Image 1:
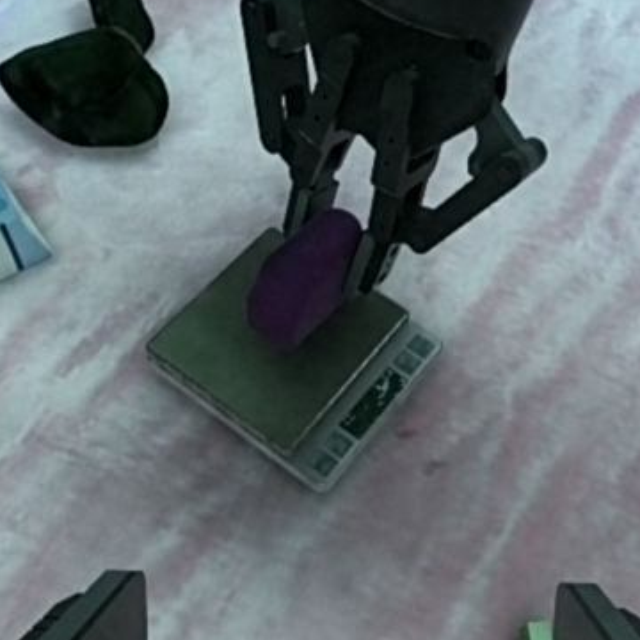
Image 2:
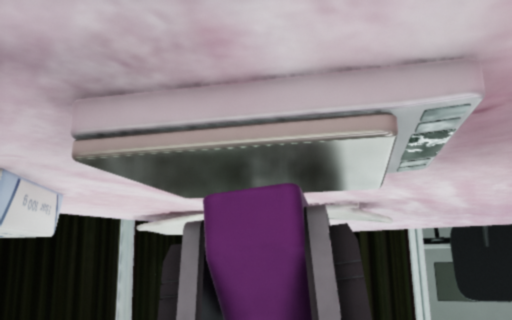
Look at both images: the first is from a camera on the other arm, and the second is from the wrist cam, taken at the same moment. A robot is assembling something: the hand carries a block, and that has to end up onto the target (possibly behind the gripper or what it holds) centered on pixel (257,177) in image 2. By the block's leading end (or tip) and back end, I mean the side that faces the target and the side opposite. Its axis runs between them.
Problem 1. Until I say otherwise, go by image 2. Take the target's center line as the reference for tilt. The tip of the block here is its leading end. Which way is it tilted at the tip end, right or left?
left
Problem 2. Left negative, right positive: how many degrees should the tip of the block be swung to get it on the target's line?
4°
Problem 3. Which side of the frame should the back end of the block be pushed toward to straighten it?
Left
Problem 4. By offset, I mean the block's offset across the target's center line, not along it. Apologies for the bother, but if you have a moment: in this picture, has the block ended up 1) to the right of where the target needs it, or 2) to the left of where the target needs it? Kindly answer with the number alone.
1
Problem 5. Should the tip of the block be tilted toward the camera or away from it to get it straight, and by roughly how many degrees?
Toward the camera, 7°
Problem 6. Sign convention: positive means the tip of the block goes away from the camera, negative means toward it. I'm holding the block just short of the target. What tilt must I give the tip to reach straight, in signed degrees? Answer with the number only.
-7
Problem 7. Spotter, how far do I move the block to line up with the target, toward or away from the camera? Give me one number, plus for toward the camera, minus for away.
-16.7 mm
